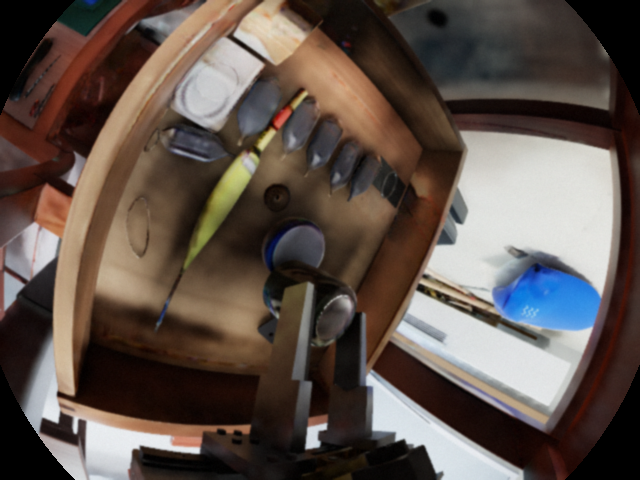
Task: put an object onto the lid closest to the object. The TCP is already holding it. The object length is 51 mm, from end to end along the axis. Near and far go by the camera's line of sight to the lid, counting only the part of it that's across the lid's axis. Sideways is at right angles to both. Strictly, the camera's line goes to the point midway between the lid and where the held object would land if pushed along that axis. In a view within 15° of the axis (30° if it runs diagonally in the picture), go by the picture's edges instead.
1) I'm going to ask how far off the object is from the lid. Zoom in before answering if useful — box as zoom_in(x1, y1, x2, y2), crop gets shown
zoom_in(210, 180, 410, 380)
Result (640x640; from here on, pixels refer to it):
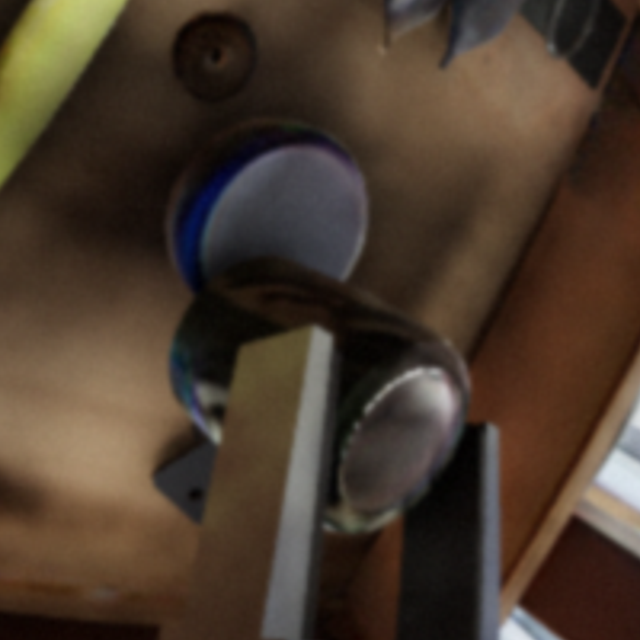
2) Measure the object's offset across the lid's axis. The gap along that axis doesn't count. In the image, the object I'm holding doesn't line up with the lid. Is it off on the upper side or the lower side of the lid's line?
lower
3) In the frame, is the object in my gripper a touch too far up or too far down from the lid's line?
down
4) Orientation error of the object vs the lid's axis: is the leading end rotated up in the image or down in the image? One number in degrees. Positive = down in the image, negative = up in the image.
7
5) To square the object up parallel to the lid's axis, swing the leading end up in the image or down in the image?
Up
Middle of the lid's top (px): [285, 233]
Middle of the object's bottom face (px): [243, 339]
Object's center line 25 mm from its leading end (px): [312, 379]
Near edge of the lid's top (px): [215, 173]
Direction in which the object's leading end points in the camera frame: [-0.62, -0.15, 0.77]
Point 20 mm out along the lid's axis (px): [337, 264]
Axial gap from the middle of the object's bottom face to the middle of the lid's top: 4.4 mm
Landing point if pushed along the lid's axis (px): [234, 330]
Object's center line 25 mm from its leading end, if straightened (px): [305, 394]
